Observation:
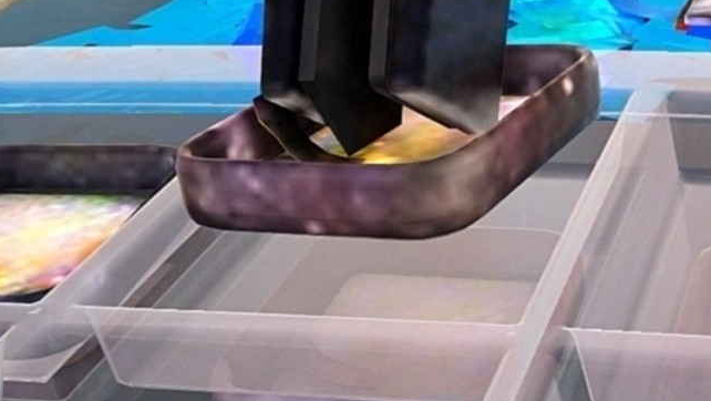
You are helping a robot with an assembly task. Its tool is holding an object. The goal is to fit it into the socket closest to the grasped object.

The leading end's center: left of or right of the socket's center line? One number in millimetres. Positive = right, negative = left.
2.1
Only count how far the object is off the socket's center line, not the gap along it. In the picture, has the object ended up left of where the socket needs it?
No
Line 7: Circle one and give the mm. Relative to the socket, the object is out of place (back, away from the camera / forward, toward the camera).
Forward, toward the camera, 2.2 mm
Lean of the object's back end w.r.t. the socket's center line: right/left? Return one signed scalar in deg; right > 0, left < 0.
-4
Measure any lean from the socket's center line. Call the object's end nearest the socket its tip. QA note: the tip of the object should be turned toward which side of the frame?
Left
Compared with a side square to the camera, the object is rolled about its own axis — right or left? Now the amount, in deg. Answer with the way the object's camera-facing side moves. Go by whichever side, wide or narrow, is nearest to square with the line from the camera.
34° left
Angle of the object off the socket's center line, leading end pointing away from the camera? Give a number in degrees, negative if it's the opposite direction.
-5
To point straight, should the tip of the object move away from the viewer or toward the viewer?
away
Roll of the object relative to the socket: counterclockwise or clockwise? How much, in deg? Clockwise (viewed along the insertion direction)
11° clockwise
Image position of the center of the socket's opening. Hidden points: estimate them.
(391, 182)
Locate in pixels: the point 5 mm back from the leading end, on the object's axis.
(400, 128)
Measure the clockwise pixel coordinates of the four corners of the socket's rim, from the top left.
(74, 302), (307, 83), (631, 92), (516, 331)
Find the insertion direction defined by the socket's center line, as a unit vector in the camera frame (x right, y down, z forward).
[0.05, 0.95, 0.32]
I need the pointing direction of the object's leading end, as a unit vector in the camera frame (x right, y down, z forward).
[0.13, 0.96, 0.25]
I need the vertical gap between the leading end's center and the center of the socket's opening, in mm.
3.0
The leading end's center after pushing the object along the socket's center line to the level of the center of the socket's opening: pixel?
(409, 188)
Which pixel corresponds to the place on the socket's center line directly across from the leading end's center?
(389, 161)
